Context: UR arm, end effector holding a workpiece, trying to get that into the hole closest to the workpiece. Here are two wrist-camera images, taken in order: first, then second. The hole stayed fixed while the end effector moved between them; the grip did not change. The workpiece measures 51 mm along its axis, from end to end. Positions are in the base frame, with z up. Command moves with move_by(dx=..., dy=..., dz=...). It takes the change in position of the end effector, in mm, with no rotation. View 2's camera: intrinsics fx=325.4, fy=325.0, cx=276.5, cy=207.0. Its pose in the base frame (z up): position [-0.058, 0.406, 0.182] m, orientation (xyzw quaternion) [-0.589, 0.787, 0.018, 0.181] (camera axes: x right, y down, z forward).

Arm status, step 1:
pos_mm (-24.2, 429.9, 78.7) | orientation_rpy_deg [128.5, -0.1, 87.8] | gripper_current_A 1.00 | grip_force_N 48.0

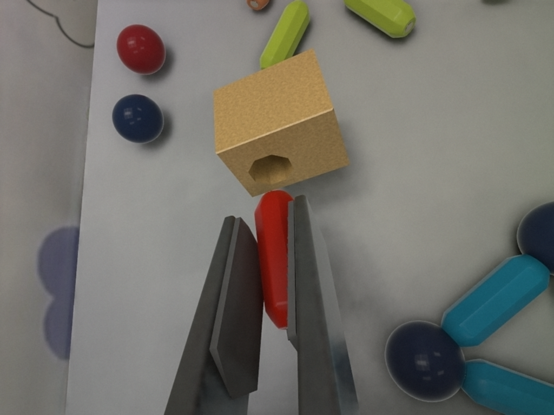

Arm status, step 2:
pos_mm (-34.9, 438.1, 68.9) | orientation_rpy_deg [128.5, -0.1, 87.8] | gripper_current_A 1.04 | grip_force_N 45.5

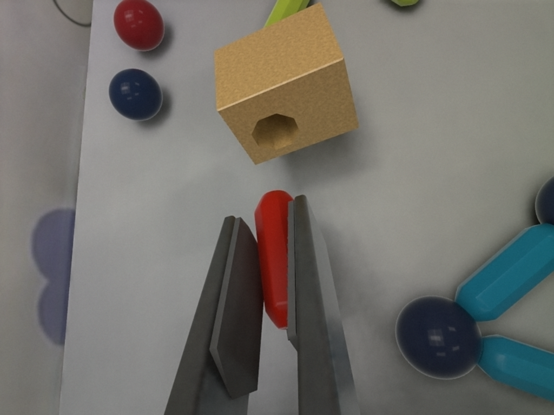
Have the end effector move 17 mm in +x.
move_by(dx=17.0, dy=0.0, dz=0.0)
